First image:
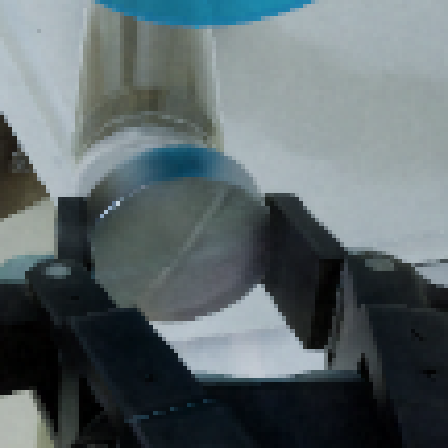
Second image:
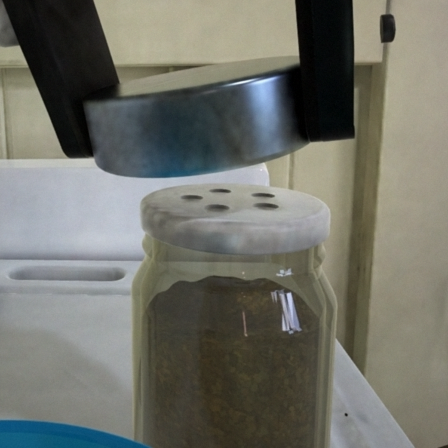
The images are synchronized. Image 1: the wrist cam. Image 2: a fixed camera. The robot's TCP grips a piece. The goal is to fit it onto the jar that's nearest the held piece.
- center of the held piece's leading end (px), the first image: (170, 221)
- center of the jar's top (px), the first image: (147, 196)
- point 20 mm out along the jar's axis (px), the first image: (147, 253)
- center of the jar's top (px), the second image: (230, 199)
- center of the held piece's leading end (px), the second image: (202, 143)
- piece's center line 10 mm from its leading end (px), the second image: (195, 95)
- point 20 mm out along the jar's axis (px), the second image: (232, 103)
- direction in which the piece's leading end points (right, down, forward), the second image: [0.18, 0.95, 0.24]
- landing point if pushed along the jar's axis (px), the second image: (201, 200)
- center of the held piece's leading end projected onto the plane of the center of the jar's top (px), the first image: (169, 188)
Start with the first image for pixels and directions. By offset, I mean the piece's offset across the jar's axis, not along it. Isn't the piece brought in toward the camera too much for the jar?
Yes
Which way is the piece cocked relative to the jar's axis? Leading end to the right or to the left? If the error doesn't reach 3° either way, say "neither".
left
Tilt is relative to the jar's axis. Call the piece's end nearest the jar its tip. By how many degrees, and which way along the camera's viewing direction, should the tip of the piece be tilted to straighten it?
9° toward the camera
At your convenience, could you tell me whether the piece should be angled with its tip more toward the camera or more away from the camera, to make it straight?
Toward
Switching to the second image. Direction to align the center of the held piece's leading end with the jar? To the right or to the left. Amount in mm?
right, 6.0 mm
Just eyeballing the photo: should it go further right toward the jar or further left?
It should go further right.
